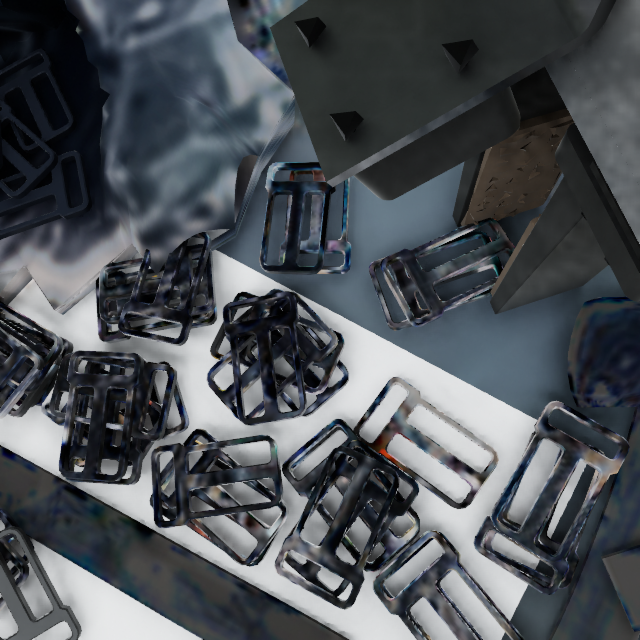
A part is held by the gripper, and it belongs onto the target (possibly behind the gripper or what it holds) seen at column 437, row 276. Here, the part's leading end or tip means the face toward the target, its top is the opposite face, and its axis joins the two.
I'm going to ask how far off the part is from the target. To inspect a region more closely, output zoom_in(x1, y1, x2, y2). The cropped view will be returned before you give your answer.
zoom_in(280, 100, 560, 380)
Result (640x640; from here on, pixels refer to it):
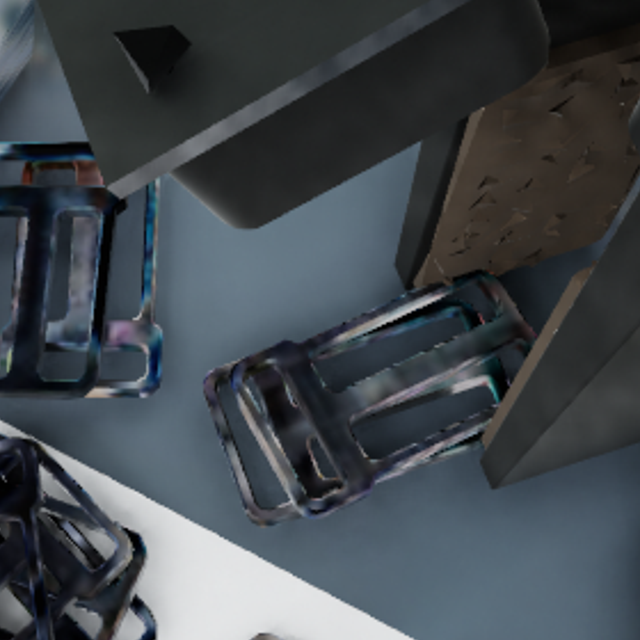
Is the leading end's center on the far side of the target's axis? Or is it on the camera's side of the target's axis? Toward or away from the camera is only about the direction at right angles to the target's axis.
far side
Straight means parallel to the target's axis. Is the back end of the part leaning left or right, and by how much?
Right, 4.9°
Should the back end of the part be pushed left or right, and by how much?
Left, 4.9°
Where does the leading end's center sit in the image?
x=392, y=387
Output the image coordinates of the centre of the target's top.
x=360, y=403
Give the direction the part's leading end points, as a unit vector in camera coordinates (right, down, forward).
[0.07, 0.30, 0.95]
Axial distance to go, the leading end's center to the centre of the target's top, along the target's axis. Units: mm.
2.0 mm
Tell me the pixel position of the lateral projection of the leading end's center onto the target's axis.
x=361, y=397
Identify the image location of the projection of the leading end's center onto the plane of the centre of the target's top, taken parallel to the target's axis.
x=392, y=393
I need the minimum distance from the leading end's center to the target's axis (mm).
4.0
